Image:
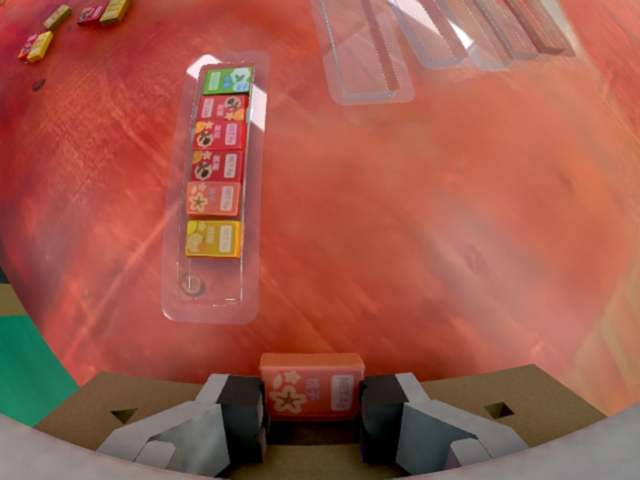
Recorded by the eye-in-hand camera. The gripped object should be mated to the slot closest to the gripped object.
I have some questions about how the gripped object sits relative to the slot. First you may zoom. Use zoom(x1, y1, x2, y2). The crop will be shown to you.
zoom(200, 220, 430, 450)
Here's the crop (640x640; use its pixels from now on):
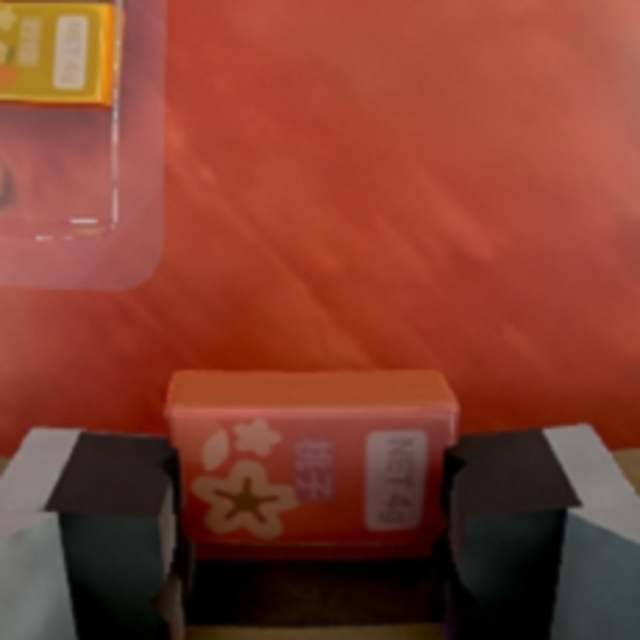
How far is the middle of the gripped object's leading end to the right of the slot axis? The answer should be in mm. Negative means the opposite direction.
0.2
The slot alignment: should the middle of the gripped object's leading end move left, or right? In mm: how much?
Left, 0.2 mm
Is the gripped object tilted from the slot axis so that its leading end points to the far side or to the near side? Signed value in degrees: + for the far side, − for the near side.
6
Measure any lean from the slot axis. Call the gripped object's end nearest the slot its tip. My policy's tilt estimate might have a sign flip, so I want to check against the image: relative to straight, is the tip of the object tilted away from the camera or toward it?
The tip is tilted away from the camera.
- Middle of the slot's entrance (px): (310, 592)
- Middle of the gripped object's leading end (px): (312, 533)
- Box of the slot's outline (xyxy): [152, 554, 470, 624]
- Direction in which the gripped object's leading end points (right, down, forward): [0.00, 0.98, 0.19]
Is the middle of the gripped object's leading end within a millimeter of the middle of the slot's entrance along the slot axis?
No
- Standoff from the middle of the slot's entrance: 7.7 mm
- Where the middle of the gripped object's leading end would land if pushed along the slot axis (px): (313, 591)
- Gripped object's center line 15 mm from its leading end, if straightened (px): (310, 403)
